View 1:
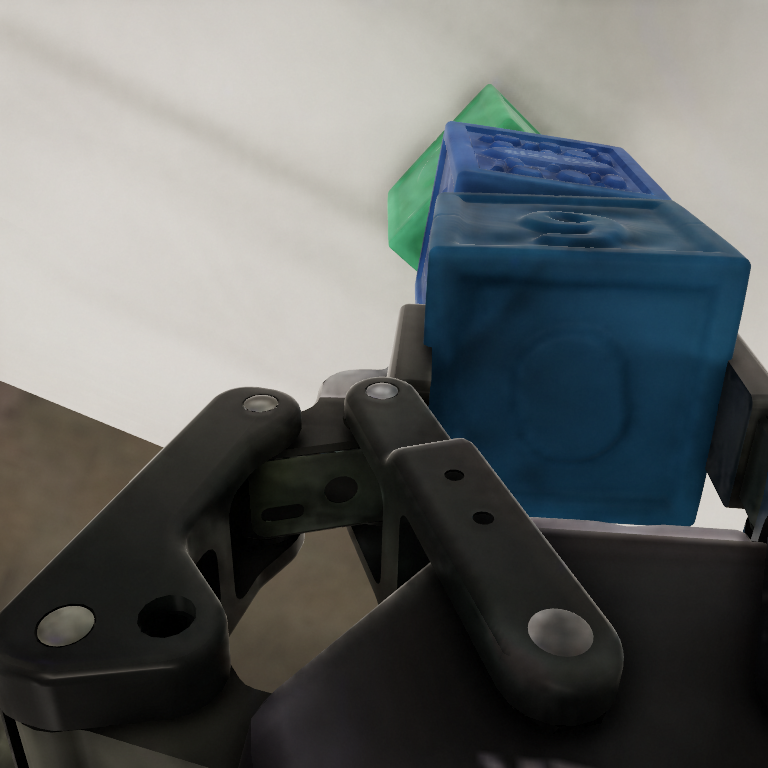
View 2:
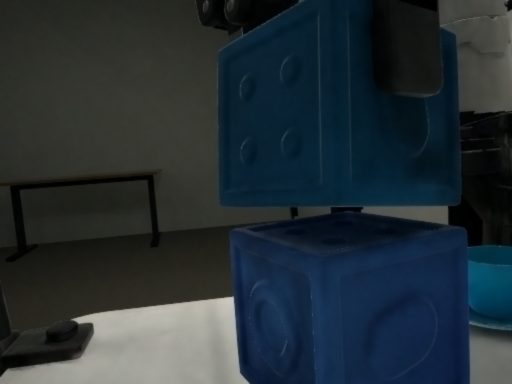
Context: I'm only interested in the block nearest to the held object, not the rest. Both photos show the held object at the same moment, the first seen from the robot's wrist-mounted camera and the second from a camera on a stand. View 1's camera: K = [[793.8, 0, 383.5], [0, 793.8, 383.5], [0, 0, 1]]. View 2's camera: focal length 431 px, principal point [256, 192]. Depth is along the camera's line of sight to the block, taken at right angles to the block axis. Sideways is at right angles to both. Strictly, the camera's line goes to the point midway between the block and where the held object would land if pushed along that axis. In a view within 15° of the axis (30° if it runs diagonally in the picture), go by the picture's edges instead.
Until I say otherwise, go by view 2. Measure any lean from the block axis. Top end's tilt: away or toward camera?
away
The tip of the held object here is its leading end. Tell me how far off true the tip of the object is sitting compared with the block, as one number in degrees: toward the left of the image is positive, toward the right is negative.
2°
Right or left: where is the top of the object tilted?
right
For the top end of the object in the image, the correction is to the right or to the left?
left
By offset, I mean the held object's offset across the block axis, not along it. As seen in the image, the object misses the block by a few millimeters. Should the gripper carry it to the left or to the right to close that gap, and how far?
To the right, 1 mm
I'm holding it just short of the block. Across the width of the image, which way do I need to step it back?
To the right.
